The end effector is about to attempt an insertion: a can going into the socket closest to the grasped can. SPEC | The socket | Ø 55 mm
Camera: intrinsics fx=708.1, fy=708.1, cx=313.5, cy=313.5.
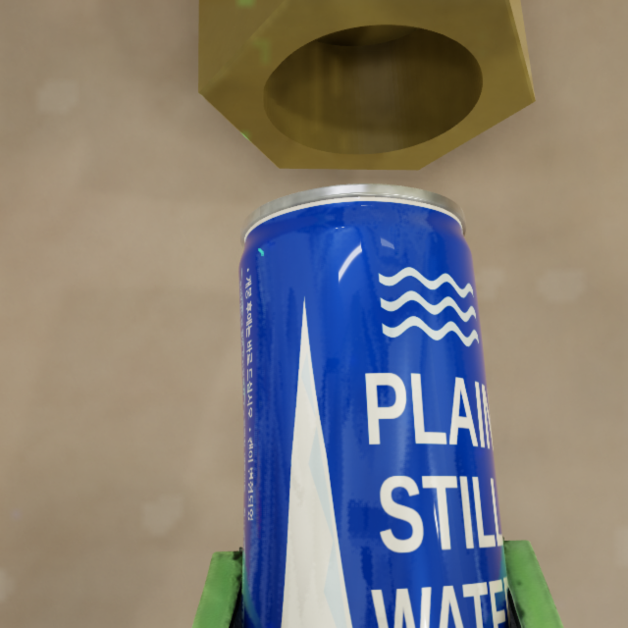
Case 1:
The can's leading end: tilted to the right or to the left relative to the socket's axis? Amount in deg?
0 degrees
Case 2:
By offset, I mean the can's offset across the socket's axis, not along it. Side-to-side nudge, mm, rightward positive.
6.8 mm
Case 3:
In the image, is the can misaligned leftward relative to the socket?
Yes
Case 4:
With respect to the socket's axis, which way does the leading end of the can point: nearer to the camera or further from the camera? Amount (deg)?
0 degrees
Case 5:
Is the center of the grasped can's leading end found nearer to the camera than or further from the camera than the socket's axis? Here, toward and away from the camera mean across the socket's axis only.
Nearer
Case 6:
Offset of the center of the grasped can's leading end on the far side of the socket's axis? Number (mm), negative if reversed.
-3.8
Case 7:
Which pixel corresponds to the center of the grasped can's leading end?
[352, 231]
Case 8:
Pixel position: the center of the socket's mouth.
[371, 99]
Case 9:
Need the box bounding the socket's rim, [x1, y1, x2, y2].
[262, 25, 482, 154]
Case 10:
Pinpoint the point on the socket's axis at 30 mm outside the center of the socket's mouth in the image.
[379, 208]
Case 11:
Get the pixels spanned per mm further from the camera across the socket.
2.3
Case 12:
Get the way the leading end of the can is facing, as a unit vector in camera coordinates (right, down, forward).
[-0.03, -0.96, 0.29]
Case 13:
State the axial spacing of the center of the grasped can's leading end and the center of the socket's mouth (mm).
36.9
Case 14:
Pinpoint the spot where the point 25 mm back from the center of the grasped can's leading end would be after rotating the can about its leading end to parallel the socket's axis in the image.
[358, 336]
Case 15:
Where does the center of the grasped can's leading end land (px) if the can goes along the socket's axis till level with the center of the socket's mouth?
[343, 92]
